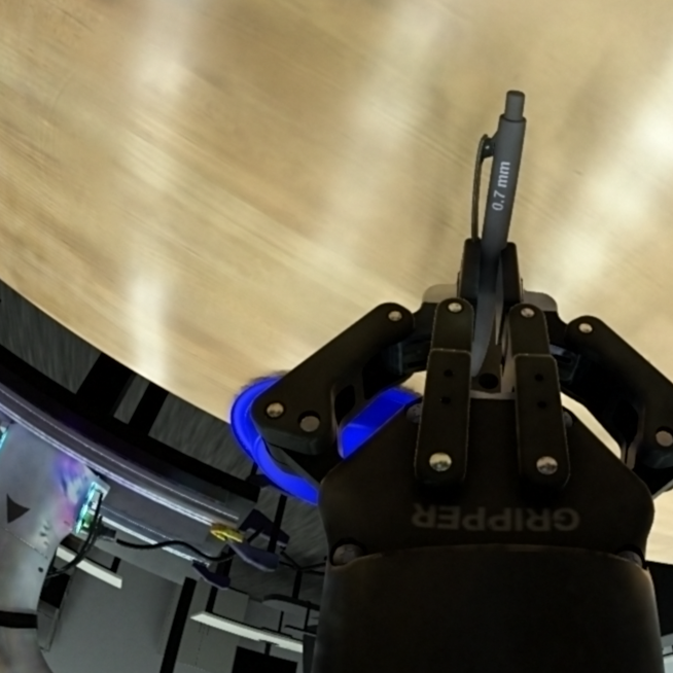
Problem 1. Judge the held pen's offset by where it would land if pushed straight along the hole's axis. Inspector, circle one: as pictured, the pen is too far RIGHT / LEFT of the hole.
Left
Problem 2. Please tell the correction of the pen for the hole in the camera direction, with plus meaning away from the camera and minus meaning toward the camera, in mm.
-2.9 mm
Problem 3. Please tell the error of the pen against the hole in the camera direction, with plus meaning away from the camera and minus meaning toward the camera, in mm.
+2.9 mm
